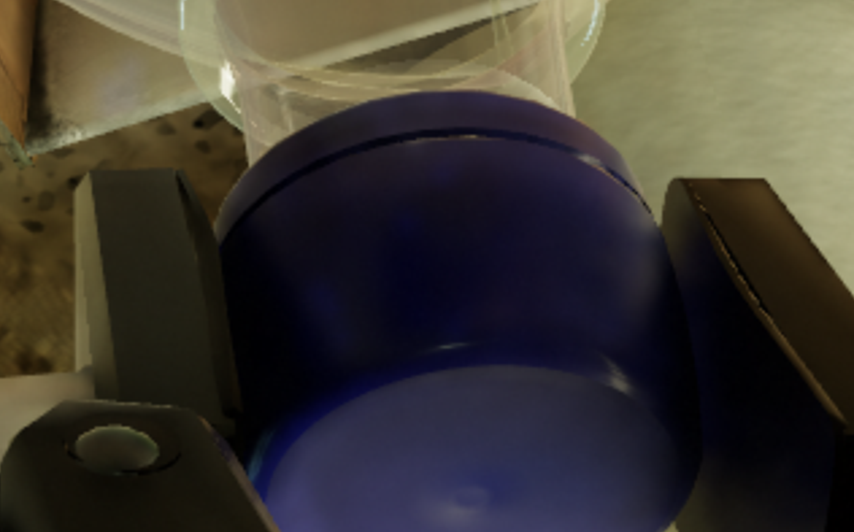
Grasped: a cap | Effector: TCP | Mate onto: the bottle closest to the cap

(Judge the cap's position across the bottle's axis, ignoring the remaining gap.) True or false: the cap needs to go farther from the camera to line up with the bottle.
False

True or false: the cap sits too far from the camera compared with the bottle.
True

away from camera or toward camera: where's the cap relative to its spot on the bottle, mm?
away from camera, 1 mm

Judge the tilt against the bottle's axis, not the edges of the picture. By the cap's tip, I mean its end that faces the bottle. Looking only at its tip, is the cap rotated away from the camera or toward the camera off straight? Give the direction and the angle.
Toward the camera, 2°

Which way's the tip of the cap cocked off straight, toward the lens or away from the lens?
Toward

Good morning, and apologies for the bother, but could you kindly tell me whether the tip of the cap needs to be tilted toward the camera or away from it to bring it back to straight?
Away
